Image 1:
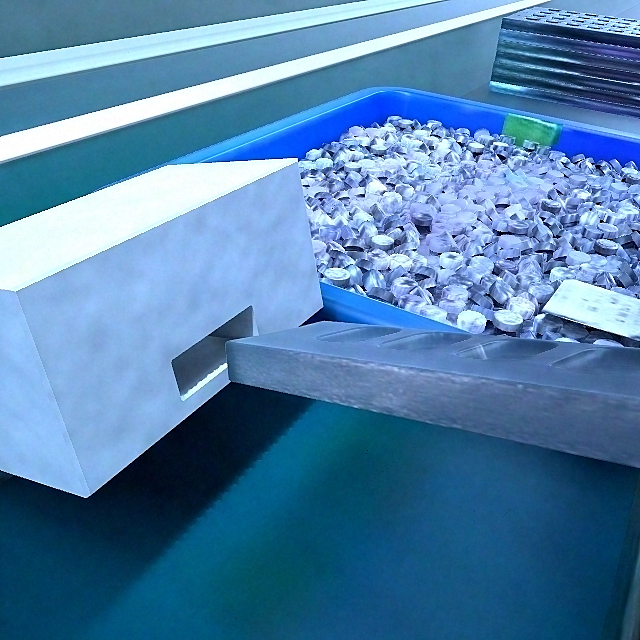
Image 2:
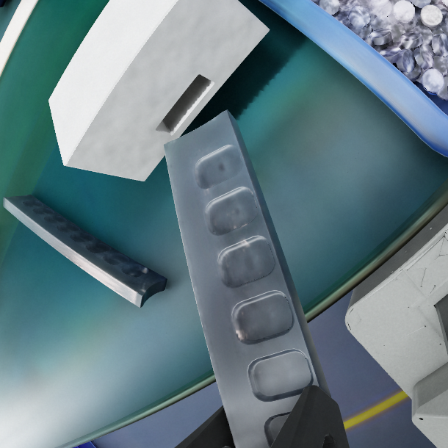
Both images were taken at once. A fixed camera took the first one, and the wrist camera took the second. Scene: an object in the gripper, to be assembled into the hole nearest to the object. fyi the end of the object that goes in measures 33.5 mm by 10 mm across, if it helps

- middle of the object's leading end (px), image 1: (278, 349)

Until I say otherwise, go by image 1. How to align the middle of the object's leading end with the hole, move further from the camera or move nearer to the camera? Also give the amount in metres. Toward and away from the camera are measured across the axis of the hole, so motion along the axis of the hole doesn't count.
further, 0.002 m

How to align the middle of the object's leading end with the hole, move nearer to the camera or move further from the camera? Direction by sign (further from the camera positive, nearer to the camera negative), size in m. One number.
0.002
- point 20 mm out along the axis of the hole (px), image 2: (202, 131)
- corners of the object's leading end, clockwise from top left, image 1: (224, 341), (324, 320), (326, 355), (227, 381)
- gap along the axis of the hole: 0.021 m
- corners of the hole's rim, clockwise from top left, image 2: (198, 73), (215, 83), (172, 135), (154, 129)
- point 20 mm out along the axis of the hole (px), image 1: (277, 358)
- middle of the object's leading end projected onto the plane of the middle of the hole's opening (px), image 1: (216, 341)
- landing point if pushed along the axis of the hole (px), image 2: (180, 104)

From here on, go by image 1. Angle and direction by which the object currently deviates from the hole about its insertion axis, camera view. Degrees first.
15° clockwise

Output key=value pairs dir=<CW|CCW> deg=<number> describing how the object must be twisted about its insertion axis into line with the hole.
dir=CCW deg=15
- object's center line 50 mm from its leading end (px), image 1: (433, 370)
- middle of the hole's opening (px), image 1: (219, 350)

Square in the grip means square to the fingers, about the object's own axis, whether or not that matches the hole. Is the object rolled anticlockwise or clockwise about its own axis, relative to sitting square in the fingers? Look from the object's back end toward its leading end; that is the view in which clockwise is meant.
clockwise
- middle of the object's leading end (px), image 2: (199, 132)
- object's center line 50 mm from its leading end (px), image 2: (227, 234)
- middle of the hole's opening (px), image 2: (184, 106)

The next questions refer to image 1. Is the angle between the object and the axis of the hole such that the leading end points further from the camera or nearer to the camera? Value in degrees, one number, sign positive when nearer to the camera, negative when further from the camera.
-15

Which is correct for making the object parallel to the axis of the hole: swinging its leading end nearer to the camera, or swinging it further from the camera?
nearer

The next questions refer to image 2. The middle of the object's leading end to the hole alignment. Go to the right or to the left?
right

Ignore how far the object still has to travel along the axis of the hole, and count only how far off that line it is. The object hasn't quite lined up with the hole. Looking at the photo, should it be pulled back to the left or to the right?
It should be pulled back to the right.
